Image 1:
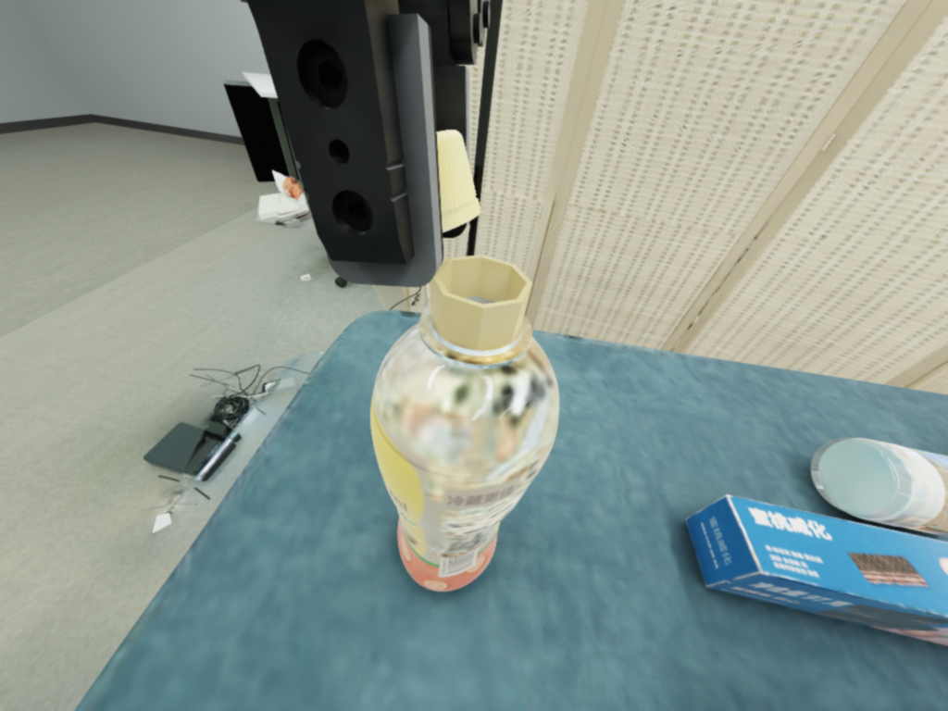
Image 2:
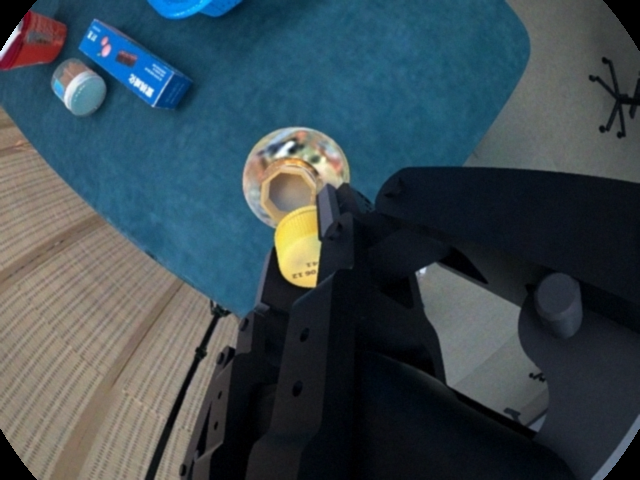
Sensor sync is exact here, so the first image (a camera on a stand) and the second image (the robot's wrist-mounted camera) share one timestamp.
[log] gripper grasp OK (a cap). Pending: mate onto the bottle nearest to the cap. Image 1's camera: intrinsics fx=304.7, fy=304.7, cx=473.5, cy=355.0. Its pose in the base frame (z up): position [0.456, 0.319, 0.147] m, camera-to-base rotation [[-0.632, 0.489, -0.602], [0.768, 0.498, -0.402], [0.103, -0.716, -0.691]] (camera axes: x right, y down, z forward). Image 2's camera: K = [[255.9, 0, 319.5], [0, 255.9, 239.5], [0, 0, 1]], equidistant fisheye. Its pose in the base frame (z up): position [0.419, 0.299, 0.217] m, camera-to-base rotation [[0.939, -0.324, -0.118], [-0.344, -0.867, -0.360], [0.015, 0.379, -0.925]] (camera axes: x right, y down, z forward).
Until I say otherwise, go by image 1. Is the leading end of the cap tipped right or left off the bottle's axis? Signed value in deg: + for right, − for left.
20
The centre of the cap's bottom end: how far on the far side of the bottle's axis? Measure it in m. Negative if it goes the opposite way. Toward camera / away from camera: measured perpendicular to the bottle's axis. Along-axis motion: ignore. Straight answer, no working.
0.008
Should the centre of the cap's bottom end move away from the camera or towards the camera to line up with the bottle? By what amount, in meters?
0.008 m towards
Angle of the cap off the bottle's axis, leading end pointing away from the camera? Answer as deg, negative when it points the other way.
-11
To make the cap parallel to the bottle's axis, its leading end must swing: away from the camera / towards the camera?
away
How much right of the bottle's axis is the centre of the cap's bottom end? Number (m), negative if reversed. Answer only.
-0.016
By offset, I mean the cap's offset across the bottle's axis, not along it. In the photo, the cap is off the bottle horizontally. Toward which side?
The left side
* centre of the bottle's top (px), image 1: (482, 278)
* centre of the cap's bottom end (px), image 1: (420, 228)
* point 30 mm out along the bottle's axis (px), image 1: (502, 131)
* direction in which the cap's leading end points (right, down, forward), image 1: [0.24, 0.81, 0.54]
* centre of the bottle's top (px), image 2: (287, 197)
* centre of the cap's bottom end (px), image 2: (310, 235)
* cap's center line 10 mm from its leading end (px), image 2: (315, 251)
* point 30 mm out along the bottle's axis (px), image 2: (278, 217)
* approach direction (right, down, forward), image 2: [-0.01, -0.38, 0.93]
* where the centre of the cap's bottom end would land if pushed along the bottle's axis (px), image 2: (311, 229)
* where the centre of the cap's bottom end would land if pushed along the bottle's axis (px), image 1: (421, 257)
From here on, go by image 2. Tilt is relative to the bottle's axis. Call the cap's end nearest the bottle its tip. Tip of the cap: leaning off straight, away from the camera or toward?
Toward
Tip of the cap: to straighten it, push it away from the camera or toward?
Away
